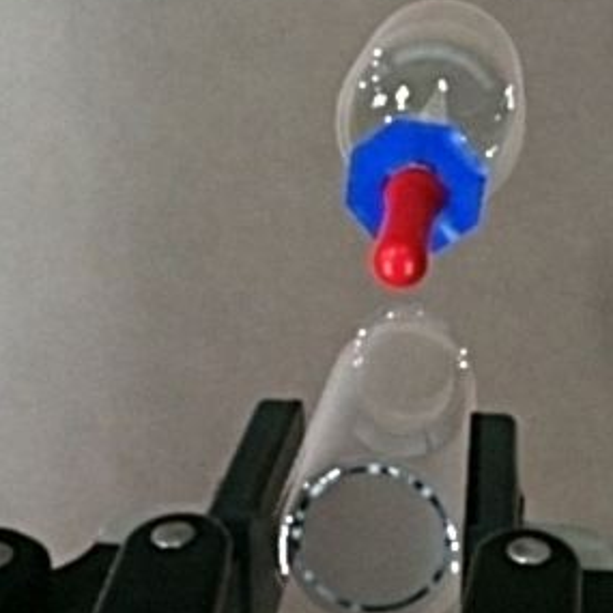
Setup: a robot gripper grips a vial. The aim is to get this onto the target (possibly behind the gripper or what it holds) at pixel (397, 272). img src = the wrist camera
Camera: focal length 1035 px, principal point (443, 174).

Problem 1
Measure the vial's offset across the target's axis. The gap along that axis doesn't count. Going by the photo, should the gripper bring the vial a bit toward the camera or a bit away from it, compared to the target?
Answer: A bit toward the camera, 3.6 mm.
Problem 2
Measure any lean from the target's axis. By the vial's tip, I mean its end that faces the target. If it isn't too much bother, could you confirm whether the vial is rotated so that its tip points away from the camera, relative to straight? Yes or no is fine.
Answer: Yes
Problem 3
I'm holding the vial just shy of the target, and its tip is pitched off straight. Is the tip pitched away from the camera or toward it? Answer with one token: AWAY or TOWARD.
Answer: AWAY
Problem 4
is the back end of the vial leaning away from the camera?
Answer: no
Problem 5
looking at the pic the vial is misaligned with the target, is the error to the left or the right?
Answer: to the right
